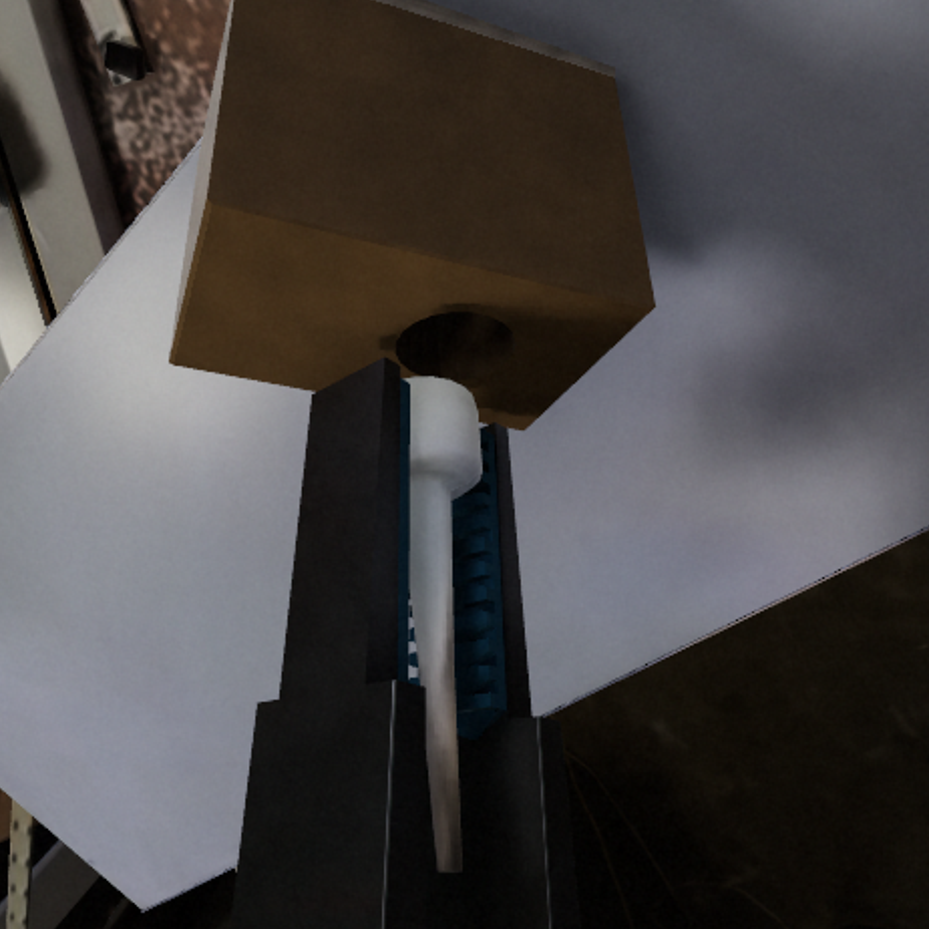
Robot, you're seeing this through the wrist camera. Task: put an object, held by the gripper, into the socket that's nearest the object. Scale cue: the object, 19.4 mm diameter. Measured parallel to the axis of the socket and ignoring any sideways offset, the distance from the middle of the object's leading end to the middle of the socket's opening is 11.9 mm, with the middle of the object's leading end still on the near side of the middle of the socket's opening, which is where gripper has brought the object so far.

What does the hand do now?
Tilt the object's tail end 2.5° left and 2.3° away from the camera, pivoting on its leading end. Shift the object 6.5 mm right. Then guide it straight in.

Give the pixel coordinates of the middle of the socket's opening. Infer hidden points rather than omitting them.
[455, 348]

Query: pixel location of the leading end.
[419, 408]

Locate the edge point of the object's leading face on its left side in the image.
[362, 412]

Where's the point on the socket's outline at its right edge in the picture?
[515, 345]

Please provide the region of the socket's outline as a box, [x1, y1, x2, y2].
[395, 312, 515, 380]

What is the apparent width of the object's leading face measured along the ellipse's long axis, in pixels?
113 px

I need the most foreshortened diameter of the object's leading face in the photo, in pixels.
61 px

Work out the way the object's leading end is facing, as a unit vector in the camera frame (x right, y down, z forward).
[-0.02, -0.87, 0.50]

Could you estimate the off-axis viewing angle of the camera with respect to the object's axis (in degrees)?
57.1°

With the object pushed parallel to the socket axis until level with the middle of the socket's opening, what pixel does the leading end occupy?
[418, 350]

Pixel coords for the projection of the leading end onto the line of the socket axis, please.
[457, 406]
